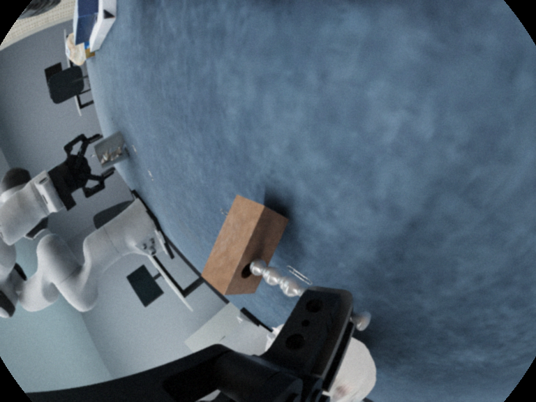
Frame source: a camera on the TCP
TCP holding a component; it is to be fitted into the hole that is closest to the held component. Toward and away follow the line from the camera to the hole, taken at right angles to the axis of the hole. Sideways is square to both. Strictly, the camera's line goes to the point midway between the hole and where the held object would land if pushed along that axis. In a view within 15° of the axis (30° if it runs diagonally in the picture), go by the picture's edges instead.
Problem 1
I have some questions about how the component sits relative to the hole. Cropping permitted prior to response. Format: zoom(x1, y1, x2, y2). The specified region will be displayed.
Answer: zoom(220, 230, 320, 330)
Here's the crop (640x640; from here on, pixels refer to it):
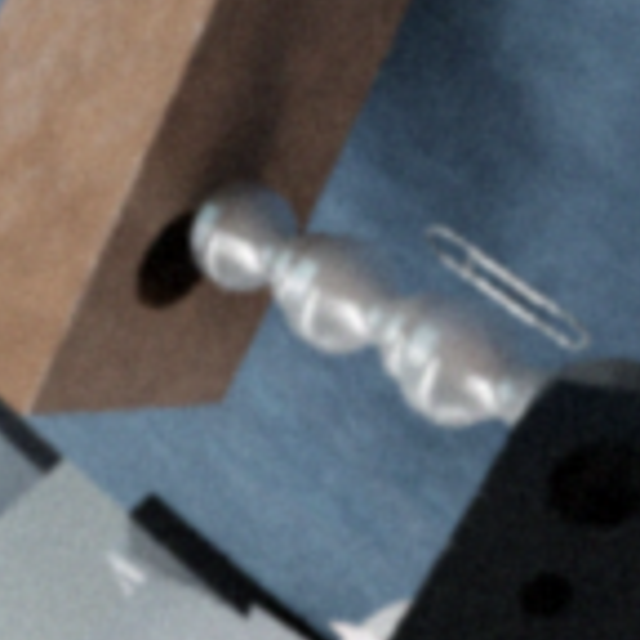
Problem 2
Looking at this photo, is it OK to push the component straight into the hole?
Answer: Not yet. Swing the component's rear end 18° further from the camera, pivoting on its leading end. Shift the component 5.6 mm toward the bottom of the picture and 1.8 mm nearer to the camera. Then guide it straight in.
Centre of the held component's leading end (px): (231, 229)
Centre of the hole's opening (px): (177, 259)
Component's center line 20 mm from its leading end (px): (355, 300)
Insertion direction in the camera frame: [-0.75, -0.29, 0.59]
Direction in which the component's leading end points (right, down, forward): [-0.60, -0.09, 0.79]
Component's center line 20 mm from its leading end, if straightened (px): (386, 323)
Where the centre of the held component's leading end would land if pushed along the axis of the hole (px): (215, 219)
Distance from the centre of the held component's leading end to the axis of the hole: 5.9 mm
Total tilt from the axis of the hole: 18°
